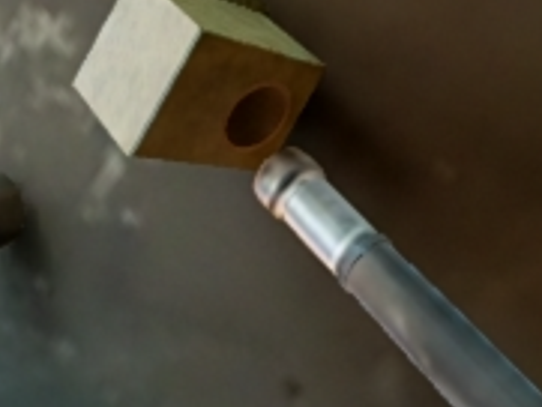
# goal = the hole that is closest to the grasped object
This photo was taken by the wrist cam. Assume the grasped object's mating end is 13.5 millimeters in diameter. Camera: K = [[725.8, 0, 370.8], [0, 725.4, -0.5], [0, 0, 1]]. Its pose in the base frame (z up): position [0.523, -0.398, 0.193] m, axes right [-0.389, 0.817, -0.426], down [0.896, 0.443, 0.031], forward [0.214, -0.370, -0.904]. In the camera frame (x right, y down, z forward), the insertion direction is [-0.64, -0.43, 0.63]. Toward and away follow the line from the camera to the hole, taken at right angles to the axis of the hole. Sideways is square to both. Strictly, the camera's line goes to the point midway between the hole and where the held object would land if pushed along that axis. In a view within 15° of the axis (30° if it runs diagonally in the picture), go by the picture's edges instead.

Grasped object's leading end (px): (276, 169)
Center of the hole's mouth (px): (256, 117)
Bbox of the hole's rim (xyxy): [225, 86, 286, 147]
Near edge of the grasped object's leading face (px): (263, 157)
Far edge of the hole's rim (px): (272, 133)
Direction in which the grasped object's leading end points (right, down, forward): [-0.64, -0.44, 0.63]
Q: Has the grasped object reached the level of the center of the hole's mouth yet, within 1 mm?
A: No
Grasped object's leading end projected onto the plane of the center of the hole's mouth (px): (252, 144)
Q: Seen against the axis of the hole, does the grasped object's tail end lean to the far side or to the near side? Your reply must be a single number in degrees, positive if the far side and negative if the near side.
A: 1
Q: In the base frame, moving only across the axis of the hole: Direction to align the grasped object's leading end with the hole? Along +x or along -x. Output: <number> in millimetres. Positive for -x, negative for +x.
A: 7.2
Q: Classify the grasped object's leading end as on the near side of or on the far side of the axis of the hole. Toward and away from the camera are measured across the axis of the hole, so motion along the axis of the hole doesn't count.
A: Far side
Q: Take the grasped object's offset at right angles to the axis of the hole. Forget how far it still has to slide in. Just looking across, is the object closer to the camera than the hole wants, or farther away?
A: farther away
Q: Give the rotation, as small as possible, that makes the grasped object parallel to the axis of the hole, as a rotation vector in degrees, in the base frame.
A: [0, 0, 0]
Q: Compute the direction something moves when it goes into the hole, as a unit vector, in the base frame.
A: [0.00, -0.95, -0.31]
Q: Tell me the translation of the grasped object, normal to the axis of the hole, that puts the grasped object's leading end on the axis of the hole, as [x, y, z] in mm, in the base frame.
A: [-7.2, -0.6, 1.9]
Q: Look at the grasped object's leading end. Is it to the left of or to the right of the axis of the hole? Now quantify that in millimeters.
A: 4.9 mm left
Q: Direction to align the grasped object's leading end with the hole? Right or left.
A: Right
